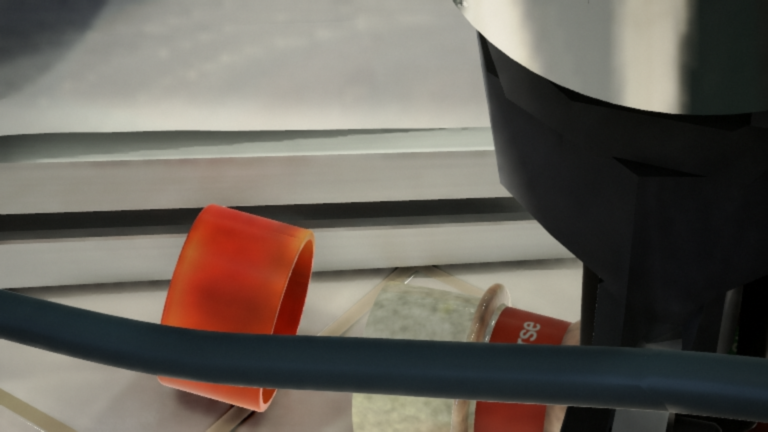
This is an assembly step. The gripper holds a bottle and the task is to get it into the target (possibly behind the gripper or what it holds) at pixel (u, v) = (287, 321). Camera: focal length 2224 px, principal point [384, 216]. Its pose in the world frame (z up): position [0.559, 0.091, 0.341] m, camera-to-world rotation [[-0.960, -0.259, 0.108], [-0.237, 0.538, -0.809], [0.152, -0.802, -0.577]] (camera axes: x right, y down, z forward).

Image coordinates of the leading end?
[377, 363]
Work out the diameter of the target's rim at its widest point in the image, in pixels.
170
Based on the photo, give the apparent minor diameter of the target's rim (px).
24
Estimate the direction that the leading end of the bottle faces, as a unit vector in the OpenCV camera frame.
[-0.95, -0.16, 0.25]
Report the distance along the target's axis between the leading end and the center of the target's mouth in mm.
22.5 mm
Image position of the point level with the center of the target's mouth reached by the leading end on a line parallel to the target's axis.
[282, 337]
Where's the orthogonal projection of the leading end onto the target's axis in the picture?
[382, 347]
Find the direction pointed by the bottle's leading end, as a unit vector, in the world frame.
[0.98, -0.07, -0.16]
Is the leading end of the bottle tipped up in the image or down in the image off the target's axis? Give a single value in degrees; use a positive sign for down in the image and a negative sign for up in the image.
5
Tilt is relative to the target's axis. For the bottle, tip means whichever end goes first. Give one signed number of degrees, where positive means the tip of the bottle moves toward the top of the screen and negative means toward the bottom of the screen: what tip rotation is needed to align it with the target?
5
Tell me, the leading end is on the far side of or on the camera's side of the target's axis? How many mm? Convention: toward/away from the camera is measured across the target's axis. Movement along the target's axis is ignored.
1.5 mm to the camera's side
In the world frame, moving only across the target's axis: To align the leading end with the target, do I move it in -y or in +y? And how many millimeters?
3.5 mm -y
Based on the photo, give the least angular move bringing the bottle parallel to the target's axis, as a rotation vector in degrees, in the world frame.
[0, -9, 4]
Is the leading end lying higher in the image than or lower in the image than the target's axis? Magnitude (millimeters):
3.8 mm lower
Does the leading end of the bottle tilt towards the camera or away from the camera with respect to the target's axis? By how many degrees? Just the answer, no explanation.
9° away
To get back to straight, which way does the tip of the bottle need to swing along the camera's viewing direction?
Toward the camera
